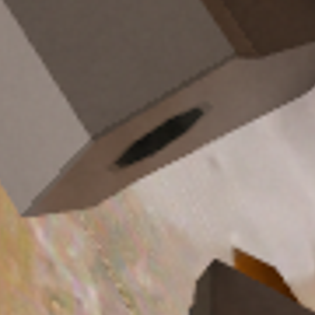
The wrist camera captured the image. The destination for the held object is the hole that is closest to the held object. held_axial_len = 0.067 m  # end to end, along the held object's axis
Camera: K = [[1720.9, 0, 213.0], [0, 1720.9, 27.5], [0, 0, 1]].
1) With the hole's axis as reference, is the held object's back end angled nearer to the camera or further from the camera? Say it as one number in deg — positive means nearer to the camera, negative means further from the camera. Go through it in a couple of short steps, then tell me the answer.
If it were straight, the held object would be seen about 83° from end-on
It's seen about 78° from end-on
Its back end leans 83 - 78 = 5° nearer to the camera, so its leading end points further from the camera
So: 5
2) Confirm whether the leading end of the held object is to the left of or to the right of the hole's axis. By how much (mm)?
Right, 0.2 mm
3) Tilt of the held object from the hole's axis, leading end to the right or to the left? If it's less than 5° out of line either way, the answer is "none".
none
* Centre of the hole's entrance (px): (160, 137)
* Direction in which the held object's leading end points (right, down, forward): [-0.53, -0.79, 0.32]
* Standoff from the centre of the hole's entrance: 14.8 mm
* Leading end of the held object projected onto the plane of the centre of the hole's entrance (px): (164, 141)
